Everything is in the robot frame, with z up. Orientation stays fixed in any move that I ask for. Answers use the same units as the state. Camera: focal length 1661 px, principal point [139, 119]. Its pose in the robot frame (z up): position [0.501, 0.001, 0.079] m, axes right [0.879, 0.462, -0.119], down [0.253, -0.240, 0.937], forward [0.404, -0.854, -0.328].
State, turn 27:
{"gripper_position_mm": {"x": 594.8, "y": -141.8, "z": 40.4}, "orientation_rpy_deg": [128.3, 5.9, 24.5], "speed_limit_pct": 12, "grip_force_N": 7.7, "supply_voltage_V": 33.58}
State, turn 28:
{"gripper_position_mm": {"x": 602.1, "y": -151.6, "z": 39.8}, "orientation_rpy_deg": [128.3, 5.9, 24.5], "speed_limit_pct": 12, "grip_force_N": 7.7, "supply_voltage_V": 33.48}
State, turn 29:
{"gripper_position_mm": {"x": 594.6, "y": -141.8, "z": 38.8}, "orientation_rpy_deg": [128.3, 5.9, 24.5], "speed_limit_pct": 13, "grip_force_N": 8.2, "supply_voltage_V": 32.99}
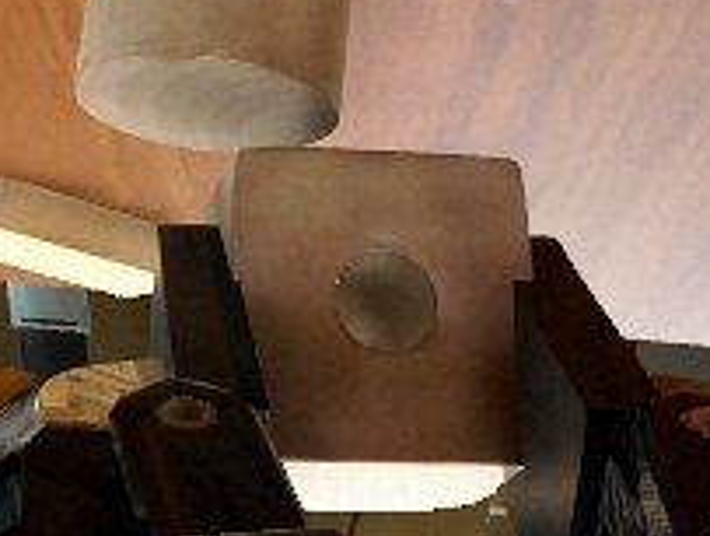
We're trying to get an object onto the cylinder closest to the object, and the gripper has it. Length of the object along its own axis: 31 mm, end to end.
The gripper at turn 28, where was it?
{"x": 602.1, "y": -151.6, "z": 39.8}

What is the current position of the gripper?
{"x": 594.6, "y": -141.8, "z": 38.8}

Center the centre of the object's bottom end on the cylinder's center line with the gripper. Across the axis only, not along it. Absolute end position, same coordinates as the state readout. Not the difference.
{"x": 580.4, "y": -148.7, "z": 38.8}

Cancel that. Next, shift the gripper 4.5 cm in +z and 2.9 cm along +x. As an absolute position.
{"x": 623.6, "y": -141.8, "z": 83.8}
